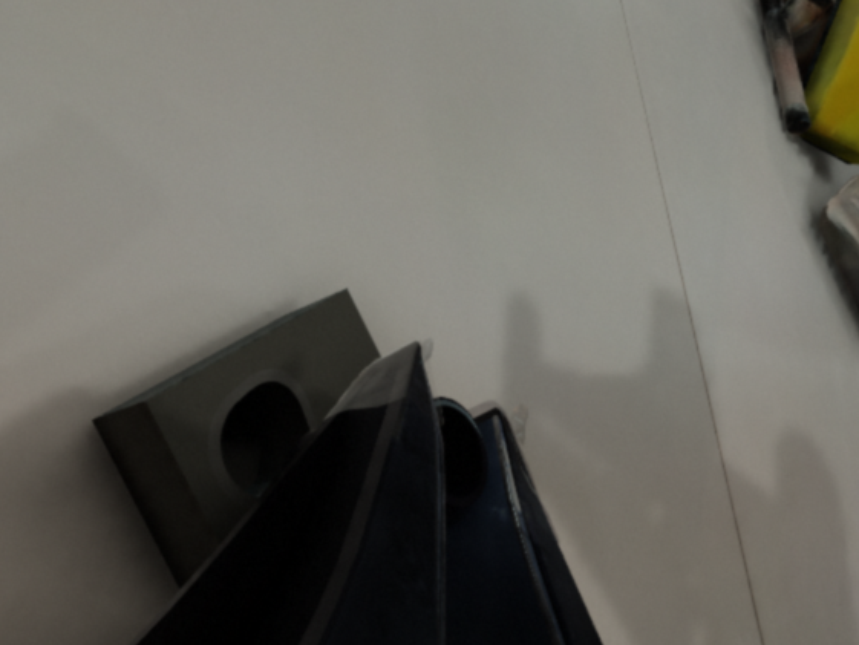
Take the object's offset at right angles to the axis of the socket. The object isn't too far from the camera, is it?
Yes, it is.

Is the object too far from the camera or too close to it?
Too far from the camera, by 4 mm.

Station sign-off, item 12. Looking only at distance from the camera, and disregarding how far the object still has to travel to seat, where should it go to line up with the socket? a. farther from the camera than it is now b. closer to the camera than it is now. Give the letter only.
b

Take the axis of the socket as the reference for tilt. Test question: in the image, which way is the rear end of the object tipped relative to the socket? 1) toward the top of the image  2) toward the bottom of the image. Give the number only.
1

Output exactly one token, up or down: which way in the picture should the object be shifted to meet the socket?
up

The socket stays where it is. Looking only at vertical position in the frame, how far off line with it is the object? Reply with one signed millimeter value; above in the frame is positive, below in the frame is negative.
-8 mm

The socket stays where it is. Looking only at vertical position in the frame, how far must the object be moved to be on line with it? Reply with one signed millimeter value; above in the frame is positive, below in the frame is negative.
+8 mm

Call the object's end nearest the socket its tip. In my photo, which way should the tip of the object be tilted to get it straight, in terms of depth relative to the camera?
Away from the camera

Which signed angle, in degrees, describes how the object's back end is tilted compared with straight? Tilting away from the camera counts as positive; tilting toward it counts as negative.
+4°

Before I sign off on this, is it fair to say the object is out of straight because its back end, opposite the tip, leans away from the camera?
Yes
